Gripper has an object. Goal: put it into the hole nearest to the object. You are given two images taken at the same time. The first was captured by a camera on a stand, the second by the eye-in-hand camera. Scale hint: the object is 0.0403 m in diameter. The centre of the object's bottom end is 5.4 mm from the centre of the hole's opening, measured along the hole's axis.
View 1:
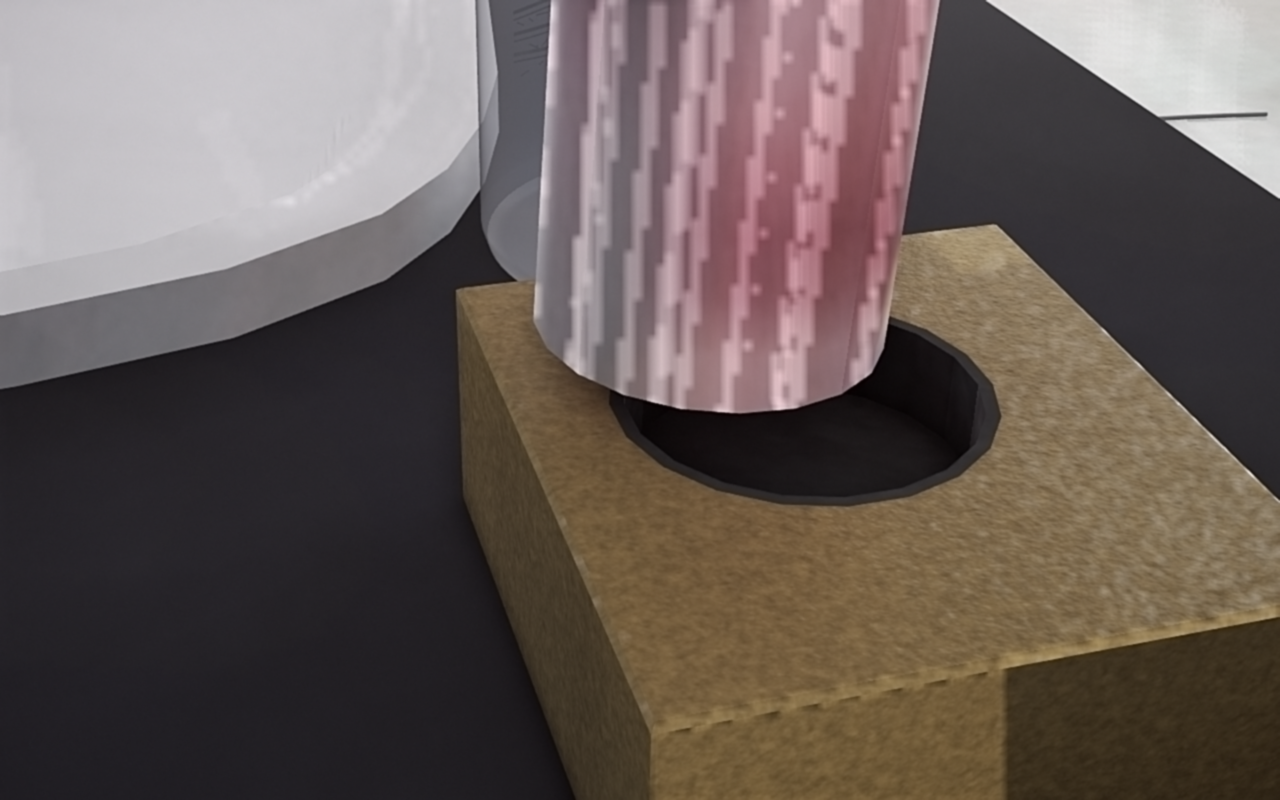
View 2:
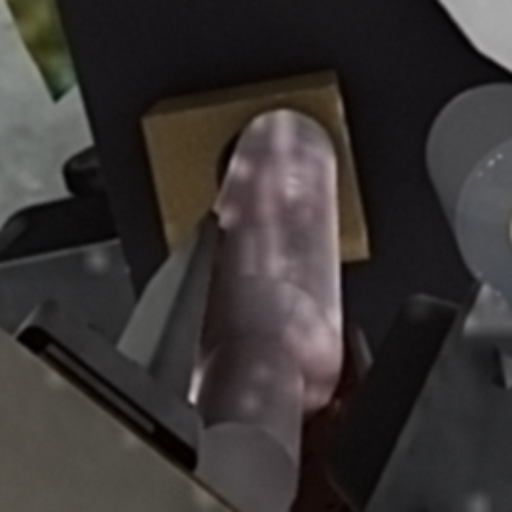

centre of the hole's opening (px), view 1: (803, 393)
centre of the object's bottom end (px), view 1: (708, 321)
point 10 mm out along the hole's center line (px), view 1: (809, 317)
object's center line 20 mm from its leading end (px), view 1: (725, 162)
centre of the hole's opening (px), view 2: (267, 176)
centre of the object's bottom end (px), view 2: (285, 157)
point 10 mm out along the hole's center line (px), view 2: (265, 185)
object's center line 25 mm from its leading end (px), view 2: (280, 184)
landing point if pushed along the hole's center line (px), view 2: (286, 153)
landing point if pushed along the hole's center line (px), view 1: (706, 361)
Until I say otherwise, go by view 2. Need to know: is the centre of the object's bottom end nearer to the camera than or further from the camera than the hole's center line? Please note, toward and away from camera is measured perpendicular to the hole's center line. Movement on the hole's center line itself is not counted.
nearer
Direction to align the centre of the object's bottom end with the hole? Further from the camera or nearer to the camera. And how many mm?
11.8 mm further
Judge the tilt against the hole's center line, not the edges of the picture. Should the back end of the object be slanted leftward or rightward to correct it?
It should be slanted leftward.
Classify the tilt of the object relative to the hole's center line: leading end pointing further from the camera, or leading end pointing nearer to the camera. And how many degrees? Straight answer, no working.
3 deg nearer
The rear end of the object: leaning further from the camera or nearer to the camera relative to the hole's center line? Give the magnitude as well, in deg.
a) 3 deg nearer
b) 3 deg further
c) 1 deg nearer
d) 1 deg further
b
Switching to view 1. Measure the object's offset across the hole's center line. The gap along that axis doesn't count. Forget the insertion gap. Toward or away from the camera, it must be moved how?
Toward the camera
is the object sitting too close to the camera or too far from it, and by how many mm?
too far from the camera, 5.8 mm
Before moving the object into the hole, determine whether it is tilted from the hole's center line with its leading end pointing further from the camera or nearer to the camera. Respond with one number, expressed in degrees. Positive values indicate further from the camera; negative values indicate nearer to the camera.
-1
